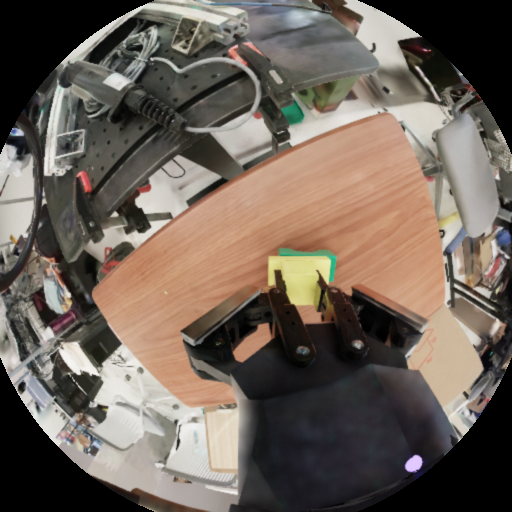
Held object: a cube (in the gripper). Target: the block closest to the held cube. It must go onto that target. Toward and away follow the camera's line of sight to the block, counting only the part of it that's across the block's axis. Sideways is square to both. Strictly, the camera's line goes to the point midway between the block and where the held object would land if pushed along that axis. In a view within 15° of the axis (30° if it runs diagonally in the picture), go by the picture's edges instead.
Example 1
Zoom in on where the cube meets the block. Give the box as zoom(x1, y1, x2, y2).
zoom(220, 200, 370, 350)
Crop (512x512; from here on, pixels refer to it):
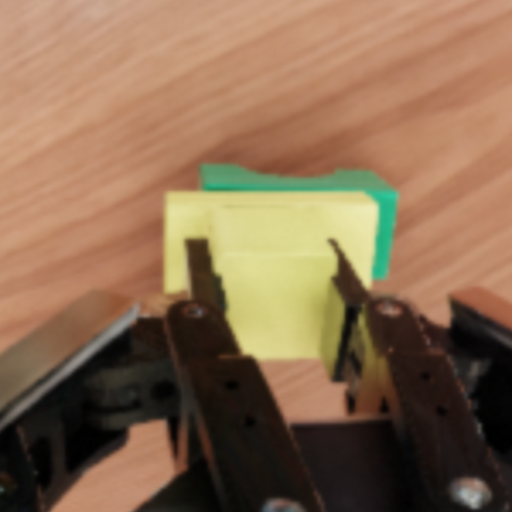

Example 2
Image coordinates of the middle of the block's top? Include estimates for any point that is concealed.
x=272, y=253

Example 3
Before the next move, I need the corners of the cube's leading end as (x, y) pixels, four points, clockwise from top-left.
x=204, y=206, x=310, y=207, x=299, y=300, x=199, y=301

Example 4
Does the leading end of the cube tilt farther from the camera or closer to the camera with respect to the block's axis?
closer

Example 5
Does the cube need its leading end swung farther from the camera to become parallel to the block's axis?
yes

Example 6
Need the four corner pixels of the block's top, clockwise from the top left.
x=164, y=203, x=380, y=203, x=369, y=299, x=164, y=301

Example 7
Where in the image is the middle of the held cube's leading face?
x=254, y=255

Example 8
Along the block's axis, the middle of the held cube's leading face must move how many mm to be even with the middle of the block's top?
Unclear at this size: roughly 0 to 12 mm. A closer look would settle it.

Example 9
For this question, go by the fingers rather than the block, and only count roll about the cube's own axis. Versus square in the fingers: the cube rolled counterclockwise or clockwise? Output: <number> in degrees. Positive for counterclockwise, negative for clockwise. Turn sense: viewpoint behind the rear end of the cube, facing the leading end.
0

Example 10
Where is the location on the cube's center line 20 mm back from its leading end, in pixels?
x=265, y=290
